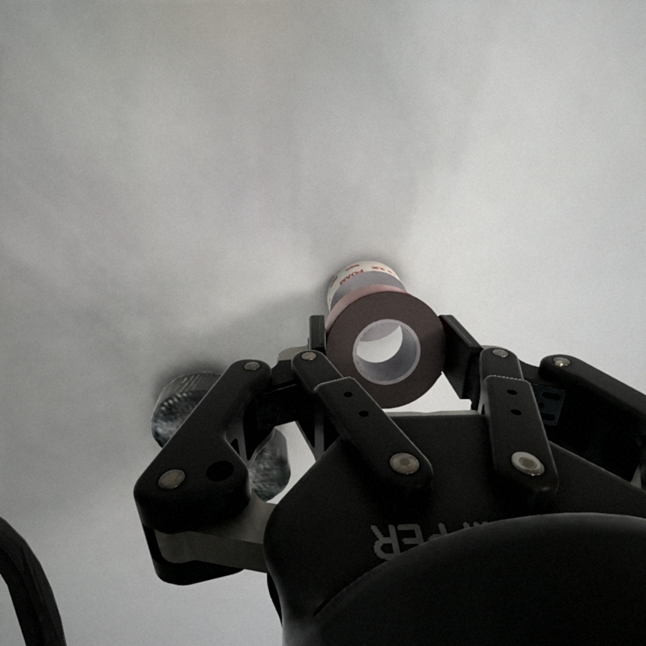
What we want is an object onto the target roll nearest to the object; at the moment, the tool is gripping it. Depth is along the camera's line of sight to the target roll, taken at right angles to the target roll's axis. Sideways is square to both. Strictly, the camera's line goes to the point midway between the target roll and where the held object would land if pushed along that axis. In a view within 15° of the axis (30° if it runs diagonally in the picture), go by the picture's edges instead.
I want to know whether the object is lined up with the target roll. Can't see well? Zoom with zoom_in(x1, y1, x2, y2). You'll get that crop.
zoom_in(220, 210, 450, 440)
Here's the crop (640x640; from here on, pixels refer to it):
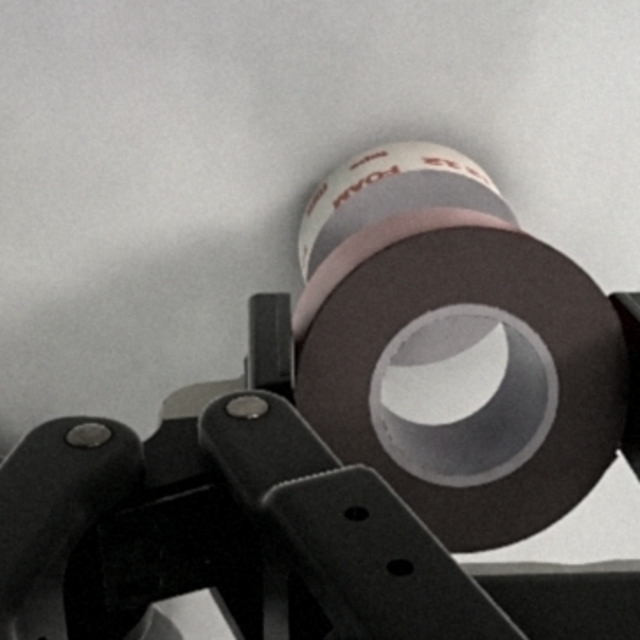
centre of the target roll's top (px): (416,273)
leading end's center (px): (437,356)
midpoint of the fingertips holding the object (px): (444,335)
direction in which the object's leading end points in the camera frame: [-0.03, -0.21, 0.98]
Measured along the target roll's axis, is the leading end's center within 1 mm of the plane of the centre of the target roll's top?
no
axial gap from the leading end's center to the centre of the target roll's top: 34.6 mm
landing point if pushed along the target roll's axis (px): (400,267)
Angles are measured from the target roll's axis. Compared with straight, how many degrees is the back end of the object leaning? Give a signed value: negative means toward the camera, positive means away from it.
-18°
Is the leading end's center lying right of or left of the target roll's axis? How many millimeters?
2.5 mm left
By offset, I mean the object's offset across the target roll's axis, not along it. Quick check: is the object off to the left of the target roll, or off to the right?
It's off to the left.
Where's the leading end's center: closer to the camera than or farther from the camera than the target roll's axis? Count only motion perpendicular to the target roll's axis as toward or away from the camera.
closer
